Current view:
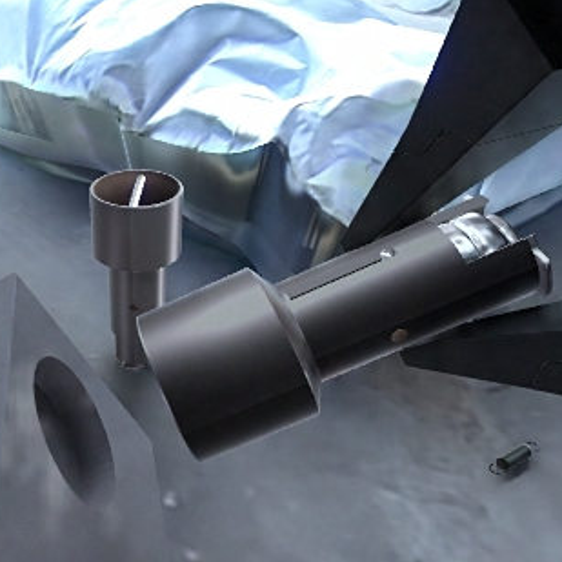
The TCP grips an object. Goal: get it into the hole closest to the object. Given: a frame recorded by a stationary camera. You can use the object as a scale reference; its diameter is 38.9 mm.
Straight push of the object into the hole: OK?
No. Swing the object's back end 8 degrees nearer to the camera, pivoting on its leading end. Move the object 0.41 cm nearer to the camera. Then push it straight in.
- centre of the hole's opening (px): [76, 429]
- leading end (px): [167, 387]
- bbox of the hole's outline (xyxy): [33, 356, 115, 510]
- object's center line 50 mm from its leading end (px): [355, 307]
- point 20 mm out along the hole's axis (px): [145, 399]
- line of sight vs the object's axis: 84 degrees
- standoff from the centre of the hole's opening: 2.54 cm
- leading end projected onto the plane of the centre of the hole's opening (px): [81, 425]
